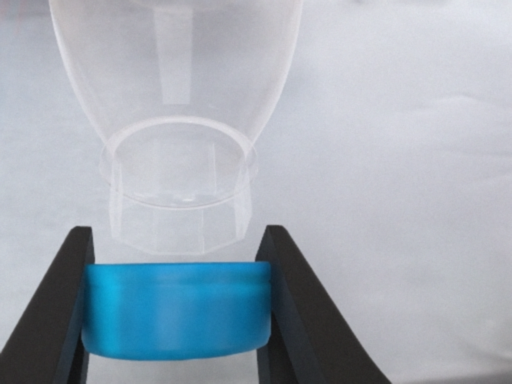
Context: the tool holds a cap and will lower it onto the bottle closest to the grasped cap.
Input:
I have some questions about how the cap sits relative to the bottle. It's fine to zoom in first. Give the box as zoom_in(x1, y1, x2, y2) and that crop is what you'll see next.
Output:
zoom_in(0, 94, 290, 384)
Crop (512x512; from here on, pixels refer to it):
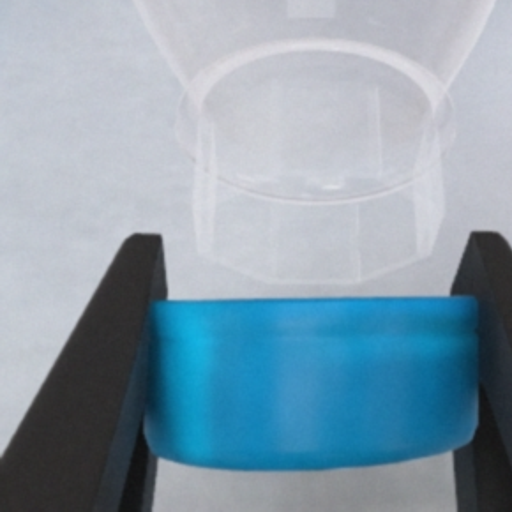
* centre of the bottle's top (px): (319, 233)
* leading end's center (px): (316, 298)
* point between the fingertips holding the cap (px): (314, 263)
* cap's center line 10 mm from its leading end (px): (315, 399)
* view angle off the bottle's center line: 62°
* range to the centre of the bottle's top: 9.7 cm
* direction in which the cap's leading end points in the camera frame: [-0.02, -0.99, 0.14]
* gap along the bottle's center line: 7.5 mm
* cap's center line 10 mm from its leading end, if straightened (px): (316, 395)
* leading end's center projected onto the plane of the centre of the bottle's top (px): (316, 232)
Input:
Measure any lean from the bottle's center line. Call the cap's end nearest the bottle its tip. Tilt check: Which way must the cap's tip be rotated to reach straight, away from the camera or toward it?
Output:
The tip must be rotated 24° away from the camera.
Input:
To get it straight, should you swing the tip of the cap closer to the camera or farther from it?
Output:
farther
